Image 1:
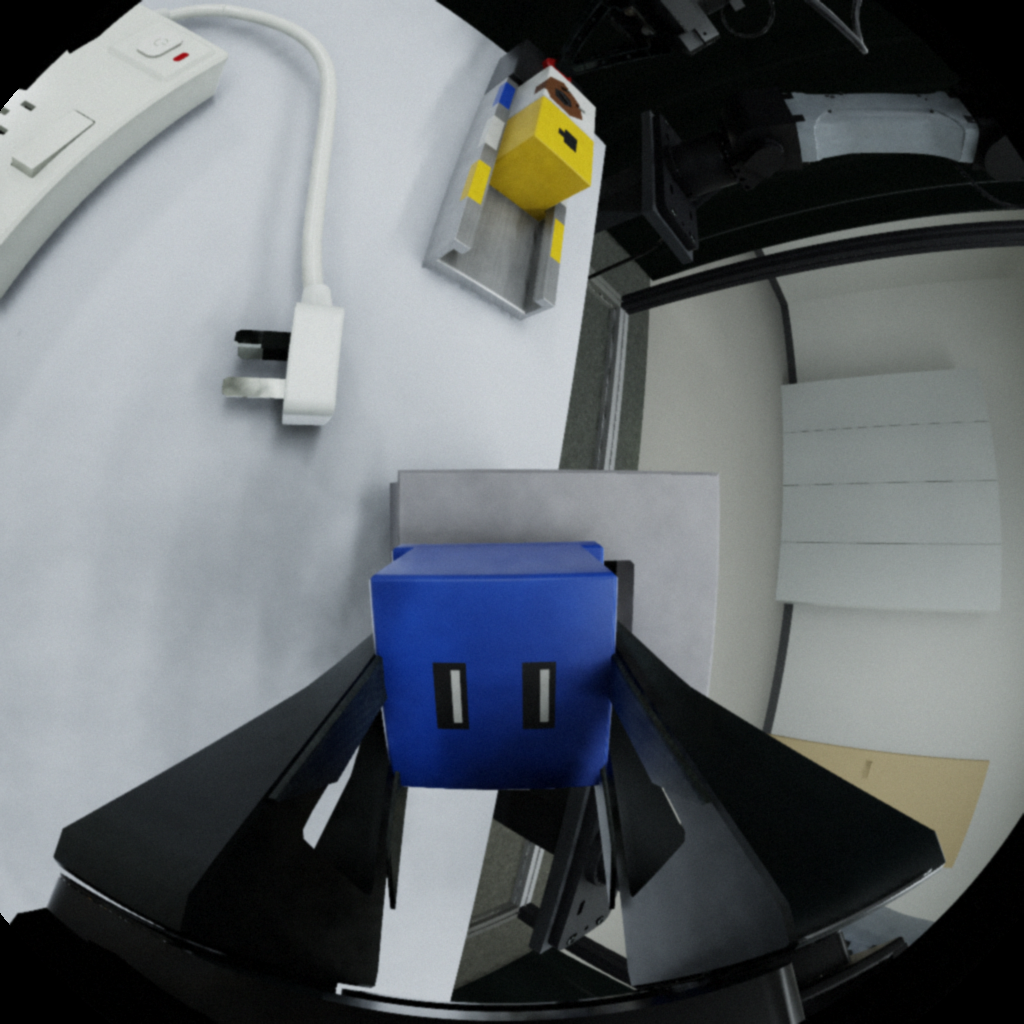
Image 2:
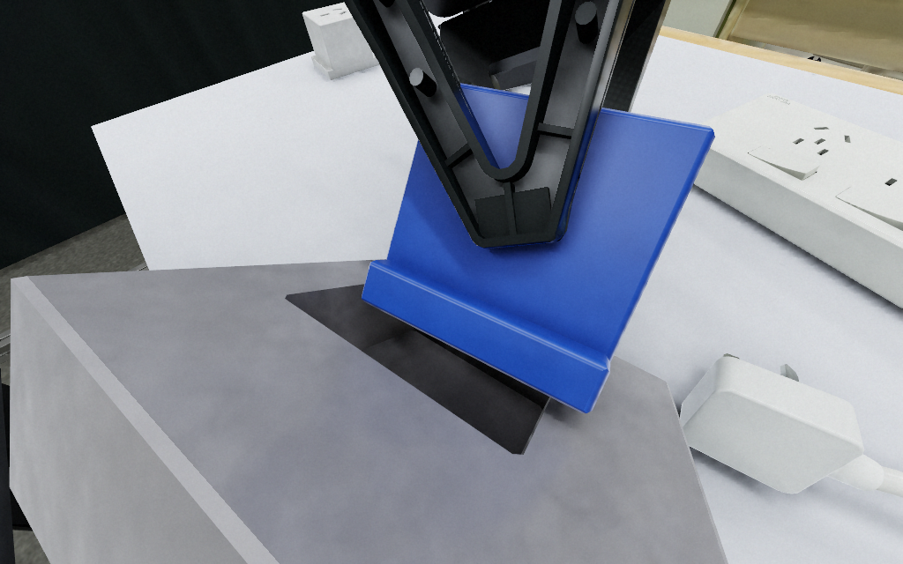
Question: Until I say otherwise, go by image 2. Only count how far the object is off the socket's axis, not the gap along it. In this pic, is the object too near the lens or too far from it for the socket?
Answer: Too far

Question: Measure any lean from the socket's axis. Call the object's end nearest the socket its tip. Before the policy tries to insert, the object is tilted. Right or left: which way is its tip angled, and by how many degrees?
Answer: Right, 3 degrees

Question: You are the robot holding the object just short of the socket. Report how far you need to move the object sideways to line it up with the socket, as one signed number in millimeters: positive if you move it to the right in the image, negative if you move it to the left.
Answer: -9 mm
